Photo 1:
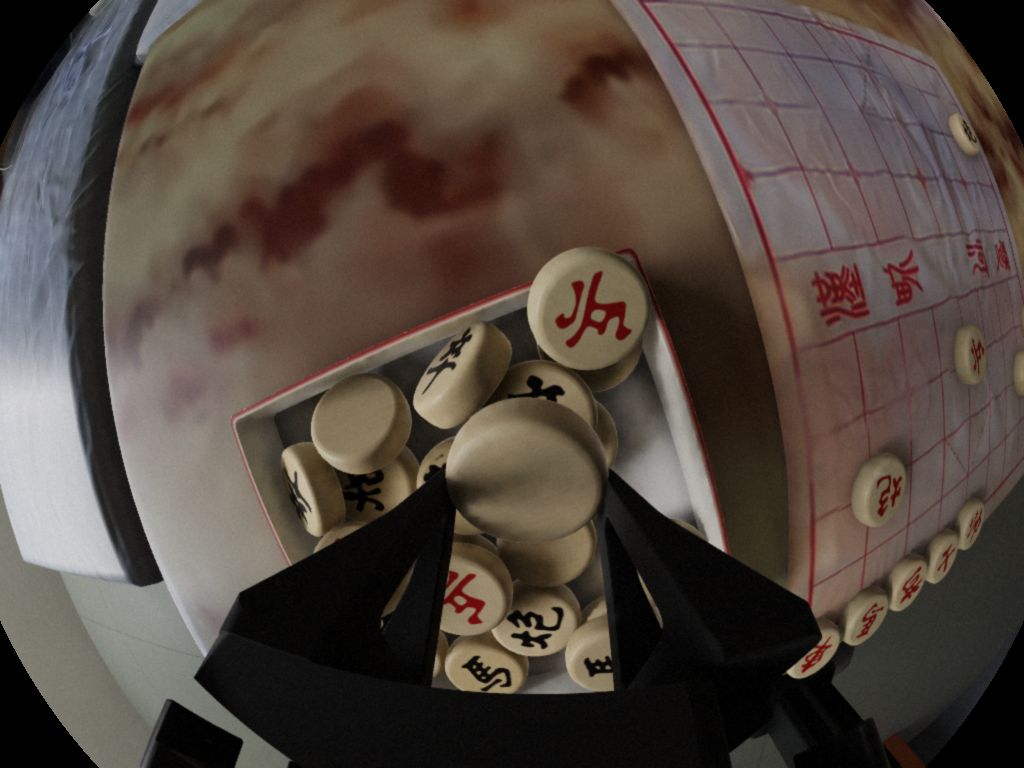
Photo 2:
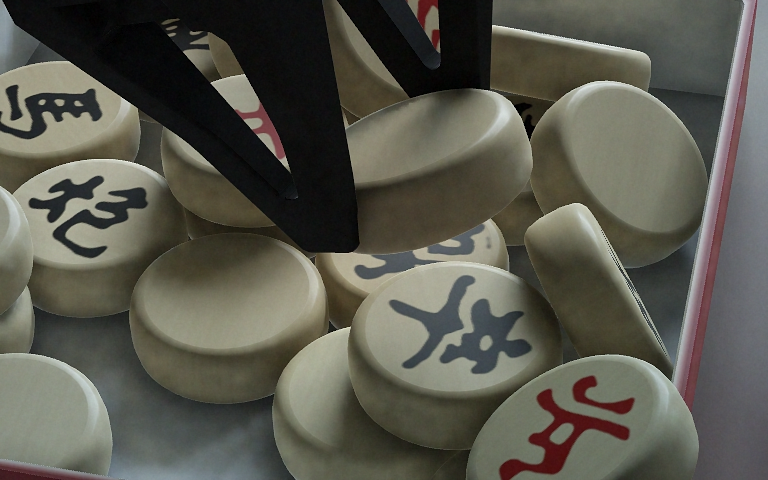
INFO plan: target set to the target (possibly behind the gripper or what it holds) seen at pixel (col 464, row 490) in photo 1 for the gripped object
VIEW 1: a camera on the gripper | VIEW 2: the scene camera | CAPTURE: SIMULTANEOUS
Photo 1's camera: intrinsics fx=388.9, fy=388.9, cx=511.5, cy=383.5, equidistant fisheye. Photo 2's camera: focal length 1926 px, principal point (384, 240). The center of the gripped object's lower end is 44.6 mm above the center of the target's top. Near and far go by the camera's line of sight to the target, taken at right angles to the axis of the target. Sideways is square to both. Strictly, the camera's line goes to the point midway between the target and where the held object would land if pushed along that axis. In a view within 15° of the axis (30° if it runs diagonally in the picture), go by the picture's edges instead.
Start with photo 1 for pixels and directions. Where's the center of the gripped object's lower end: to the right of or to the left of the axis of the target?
right
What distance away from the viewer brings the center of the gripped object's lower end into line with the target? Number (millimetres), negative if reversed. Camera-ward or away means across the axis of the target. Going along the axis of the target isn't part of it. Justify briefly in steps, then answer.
Photo 1: leading end at (528, 459), target at (464, 490)
Photo 2: leading end at (431, 203), target at (411, 245)
Let g be the gap along the axis, d the offset away from photo 1's camera, and s the offset to the right in photo 1
s ≈ 16.8 mm
In photo 1 it looks -18.0 mm out along the axis: 0.36 g + 0.92 d - 0.13 s = -18.0
In photo 2 it looks 8.6 mm out along the axis: 0.75 g + 0.55 d - 0.35 s = 8.6
Solving: g = 44.8 mm, d = -34.7 mm
Answer: 34.7
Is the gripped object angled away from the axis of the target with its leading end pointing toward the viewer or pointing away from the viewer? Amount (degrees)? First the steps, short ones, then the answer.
If it were straight, the gripped object would be seen about 14° from end-on
It's seen about 37° from end-on
Its back end leans 37 - 14 = 23° away from the viewer, so its leading end points toward the viewer
Answer: 23° toward
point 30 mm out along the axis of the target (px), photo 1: (449, 515)
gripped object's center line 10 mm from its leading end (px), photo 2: (415, 160)
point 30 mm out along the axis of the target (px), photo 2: (408, 145)
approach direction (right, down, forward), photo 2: [0.03, 0.76, 0.65]
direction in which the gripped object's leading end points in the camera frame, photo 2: [0.33, 0.85, 0.40]
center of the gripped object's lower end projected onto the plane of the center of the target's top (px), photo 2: (434, 358)
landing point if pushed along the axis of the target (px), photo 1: (531, 434)
